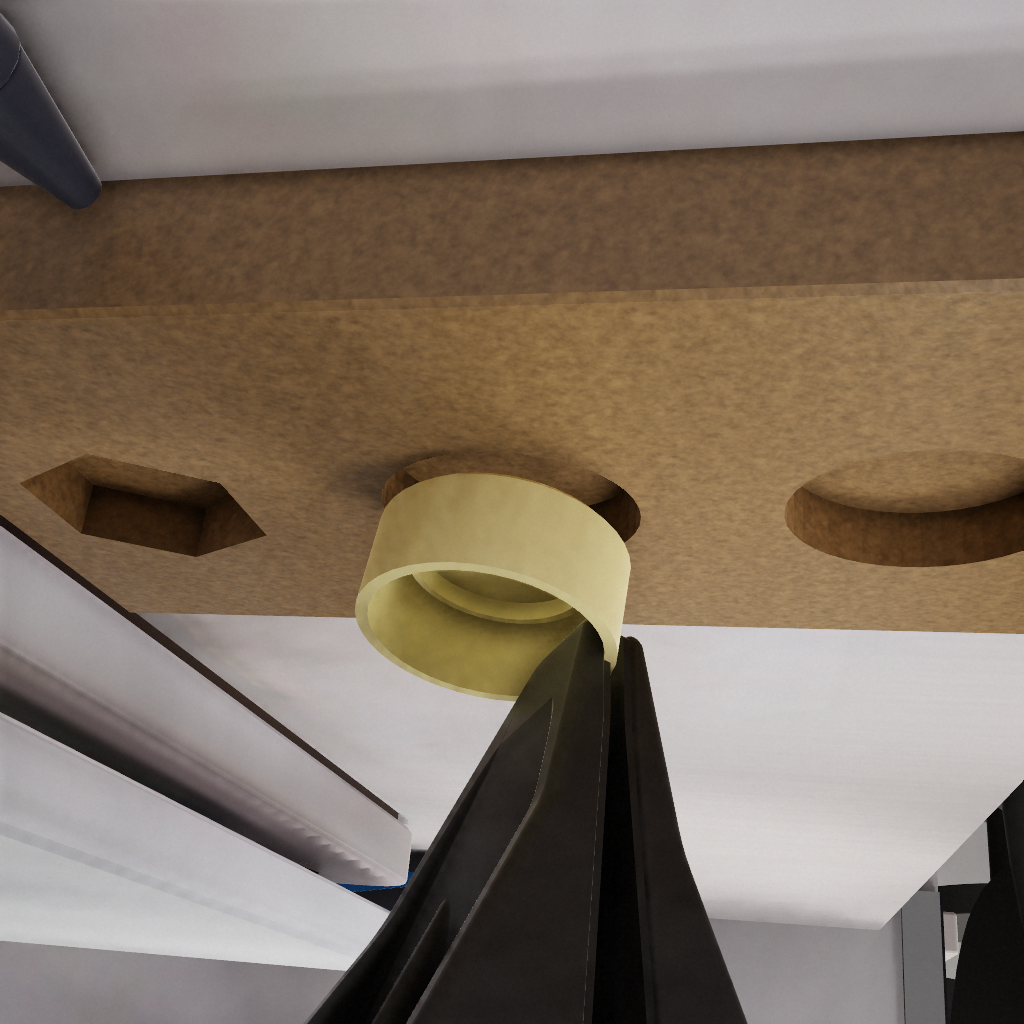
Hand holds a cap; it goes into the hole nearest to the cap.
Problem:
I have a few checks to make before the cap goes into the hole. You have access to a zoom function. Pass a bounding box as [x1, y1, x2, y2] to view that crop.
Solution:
[210, 260, 710, 760]
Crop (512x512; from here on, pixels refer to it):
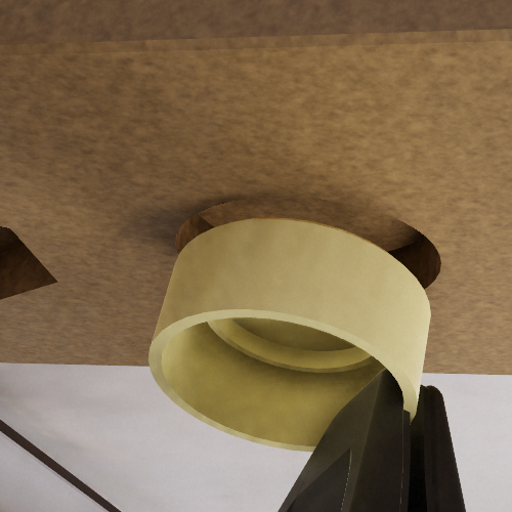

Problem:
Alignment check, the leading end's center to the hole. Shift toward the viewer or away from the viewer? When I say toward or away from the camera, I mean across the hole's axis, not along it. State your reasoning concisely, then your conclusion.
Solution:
Leading end at [302, 293], hole at [307, 258]
Gap along the axis ≈ 6.2 mm
Pushed straight in, it lands at [307, 246]
Its miss has a component of 11.7 px toward the viewer
Scale that way ≈ 3.38 px/mm
Offset = 11.7 / 3.38 = 3.5 mm
Answer: away

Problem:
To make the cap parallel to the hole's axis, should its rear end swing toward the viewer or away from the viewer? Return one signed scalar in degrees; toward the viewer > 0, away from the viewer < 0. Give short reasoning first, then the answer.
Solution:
If it were straight, the cap would be seen about 67° from end-on
It's seen about 57° from end-on
Its rear end leans 67 - 57 = 10° toward the viewer, so its leading end points away from the viewer
Answer: -10

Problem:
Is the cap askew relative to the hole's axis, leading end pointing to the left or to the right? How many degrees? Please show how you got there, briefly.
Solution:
Leading end at [302, 293]
10 mm back along its center line: [286, 364]
If it were straight, that would be at [294, 372]
The difference has a component of 8.6 px to the left
At about 8.66 px/mm, that's 8.6 / 8.66 = 1.0 mm
Its rear end leans asin(1.0 / 10) = 6° that way, so its leading end points to the right
Answer: 6° right
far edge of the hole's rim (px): [302, 307]
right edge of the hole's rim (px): [440, 271]
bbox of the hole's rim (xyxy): [176, 196, 440, 309]
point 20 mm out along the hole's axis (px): [292, 412]
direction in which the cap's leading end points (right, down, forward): [0.18, -0.80, 0.57]
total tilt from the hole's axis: 12°
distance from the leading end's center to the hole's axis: 3.5 mm
